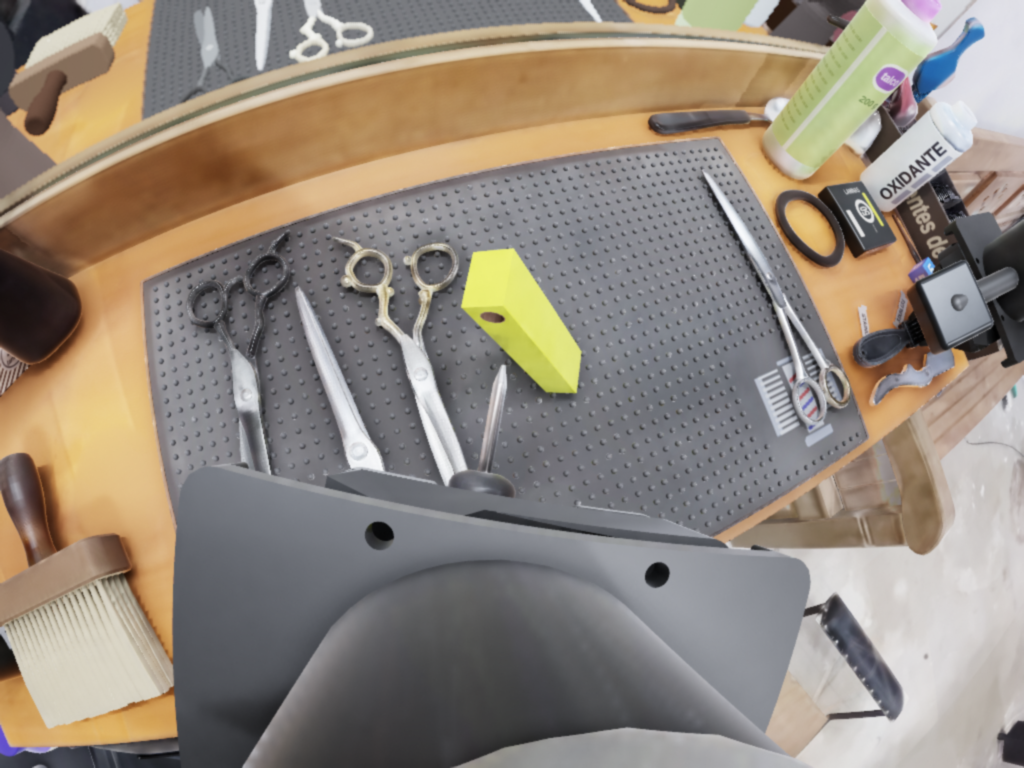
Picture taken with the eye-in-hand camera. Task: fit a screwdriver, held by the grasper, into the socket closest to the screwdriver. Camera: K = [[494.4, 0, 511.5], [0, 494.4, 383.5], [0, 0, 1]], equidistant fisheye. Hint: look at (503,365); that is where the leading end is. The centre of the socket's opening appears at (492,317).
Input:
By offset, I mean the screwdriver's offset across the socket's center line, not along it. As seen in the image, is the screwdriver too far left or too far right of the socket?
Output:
Too far right
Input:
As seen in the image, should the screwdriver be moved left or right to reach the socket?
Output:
Left
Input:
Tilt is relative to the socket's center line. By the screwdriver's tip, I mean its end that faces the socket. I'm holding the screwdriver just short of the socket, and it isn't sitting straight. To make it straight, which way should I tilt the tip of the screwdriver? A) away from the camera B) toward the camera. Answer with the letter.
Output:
A
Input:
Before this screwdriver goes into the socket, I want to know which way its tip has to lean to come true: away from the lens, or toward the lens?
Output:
Away from the lens
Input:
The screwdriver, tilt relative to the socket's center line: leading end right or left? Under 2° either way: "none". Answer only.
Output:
none
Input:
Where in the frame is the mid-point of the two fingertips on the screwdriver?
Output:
(468,563)
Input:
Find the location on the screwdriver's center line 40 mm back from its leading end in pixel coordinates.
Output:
(483,480)
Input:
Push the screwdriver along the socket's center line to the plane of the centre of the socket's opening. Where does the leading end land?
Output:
(510,321)
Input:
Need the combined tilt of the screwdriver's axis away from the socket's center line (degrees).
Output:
7°
